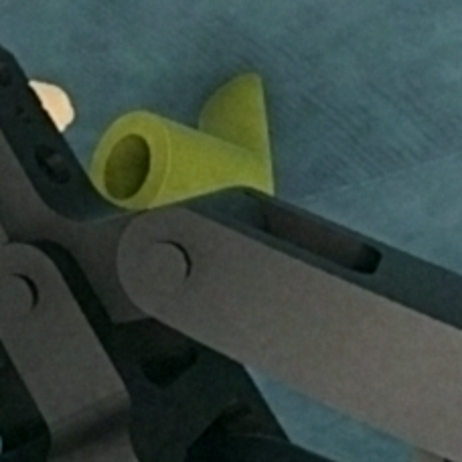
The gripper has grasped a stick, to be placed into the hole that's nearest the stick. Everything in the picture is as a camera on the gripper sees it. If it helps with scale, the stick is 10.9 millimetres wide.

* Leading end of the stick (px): (66, 114)
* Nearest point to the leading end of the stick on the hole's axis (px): (67, 147)
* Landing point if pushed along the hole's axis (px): (124, 135)

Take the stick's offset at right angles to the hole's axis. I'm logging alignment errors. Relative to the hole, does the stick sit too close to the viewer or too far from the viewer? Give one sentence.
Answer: It sits too far from the viewer.

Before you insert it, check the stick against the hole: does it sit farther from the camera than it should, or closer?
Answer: Farther

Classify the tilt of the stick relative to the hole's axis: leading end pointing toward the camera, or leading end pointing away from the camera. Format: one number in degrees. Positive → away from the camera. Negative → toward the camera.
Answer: 22.4

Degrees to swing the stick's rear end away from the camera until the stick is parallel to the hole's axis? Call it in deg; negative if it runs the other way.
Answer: 22.4
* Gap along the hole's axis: 17.0 mm
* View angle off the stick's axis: 34.6°

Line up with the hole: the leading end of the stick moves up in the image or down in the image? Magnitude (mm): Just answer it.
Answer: Down, 6.7 mm

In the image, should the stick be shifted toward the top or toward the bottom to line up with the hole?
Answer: Toward the bottom
